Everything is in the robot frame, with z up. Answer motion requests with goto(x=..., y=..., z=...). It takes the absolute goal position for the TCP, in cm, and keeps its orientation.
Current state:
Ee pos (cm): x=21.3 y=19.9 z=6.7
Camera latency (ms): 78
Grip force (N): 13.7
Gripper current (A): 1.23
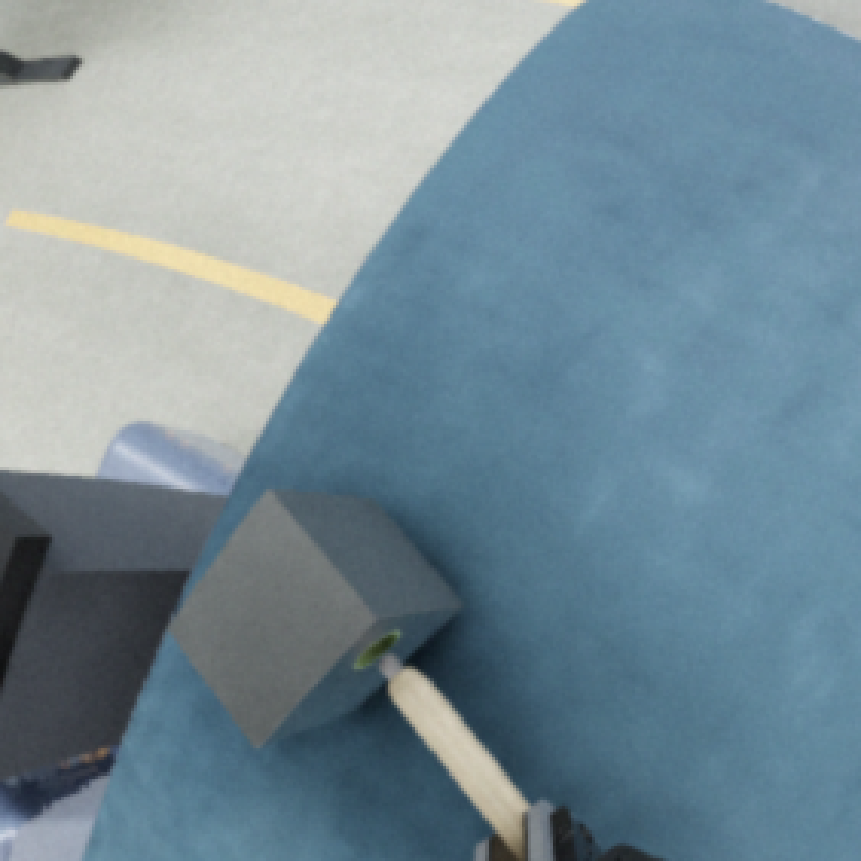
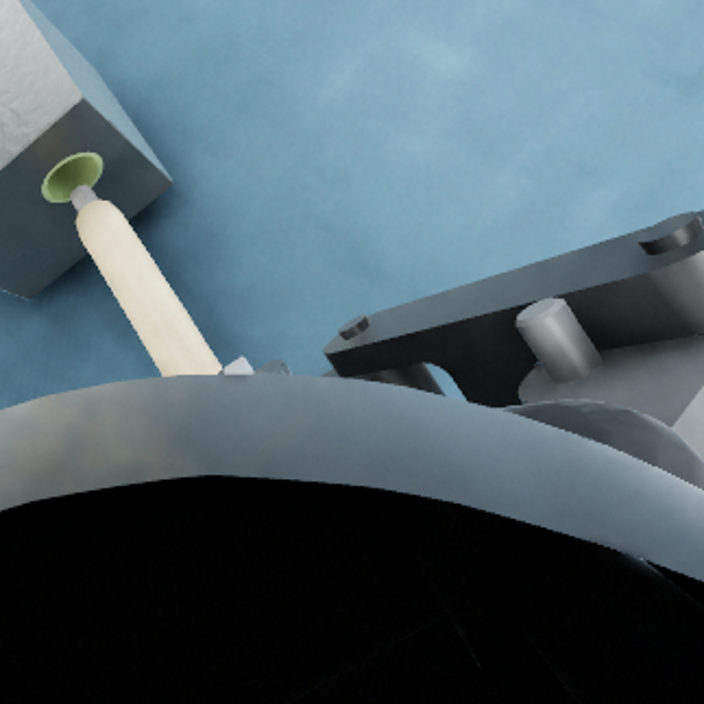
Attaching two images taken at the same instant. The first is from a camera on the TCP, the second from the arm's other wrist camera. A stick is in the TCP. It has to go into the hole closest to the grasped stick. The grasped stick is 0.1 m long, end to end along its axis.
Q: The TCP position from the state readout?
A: x=21.3 y=19.9 z=6.7
